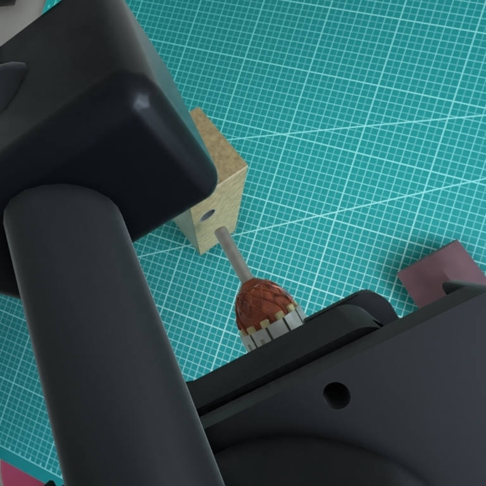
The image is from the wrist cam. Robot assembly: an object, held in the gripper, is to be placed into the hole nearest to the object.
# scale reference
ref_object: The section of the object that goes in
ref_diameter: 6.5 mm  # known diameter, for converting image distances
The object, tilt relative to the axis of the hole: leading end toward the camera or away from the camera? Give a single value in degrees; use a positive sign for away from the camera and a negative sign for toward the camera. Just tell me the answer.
-2
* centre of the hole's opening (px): (207,215)

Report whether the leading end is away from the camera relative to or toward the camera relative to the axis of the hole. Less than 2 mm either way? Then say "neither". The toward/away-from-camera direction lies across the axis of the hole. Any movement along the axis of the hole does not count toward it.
toward
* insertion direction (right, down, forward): [-0.61, -0.77, 0.16]
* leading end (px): (219,228)
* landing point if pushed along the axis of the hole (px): (206,213)
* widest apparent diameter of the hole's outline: 18 px
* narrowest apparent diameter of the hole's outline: 5 px
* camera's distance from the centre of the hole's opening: 15.3 cm
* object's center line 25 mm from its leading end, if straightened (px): (251,269)
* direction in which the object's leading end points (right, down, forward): [-0.48, -0.87, 0.13]
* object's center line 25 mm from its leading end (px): (244,274)

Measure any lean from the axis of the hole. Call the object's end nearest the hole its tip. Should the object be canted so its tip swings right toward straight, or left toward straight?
Left

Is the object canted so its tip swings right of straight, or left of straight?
Right

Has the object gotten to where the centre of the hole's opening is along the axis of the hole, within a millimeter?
no
